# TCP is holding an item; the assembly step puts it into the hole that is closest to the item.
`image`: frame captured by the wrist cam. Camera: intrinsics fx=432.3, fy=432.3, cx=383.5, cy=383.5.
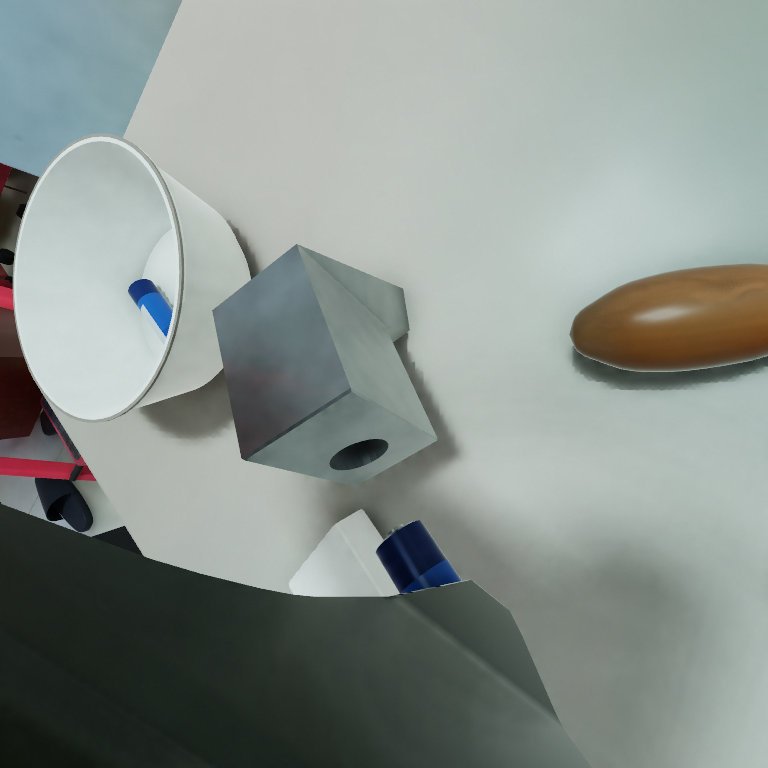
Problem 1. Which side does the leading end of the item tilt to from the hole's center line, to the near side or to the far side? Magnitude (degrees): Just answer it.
0 degrees
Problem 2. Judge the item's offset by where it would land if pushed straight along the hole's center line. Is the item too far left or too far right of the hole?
right
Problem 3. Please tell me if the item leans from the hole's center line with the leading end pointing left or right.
left
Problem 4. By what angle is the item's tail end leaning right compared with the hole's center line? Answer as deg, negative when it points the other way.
+13
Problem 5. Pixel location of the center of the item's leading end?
(394, 530)
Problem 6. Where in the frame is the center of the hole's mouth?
(359, 455)
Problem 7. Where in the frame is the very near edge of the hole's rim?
(354, 443)
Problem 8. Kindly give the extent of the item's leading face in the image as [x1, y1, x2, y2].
[375, 516, 413, 544]
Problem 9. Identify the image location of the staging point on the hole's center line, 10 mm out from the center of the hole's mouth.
(370, 487)
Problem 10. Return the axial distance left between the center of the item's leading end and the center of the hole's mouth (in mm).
23.1
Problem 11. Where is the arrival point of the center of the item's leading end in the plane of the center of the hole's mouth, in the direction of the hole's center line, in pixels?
(366, 452)
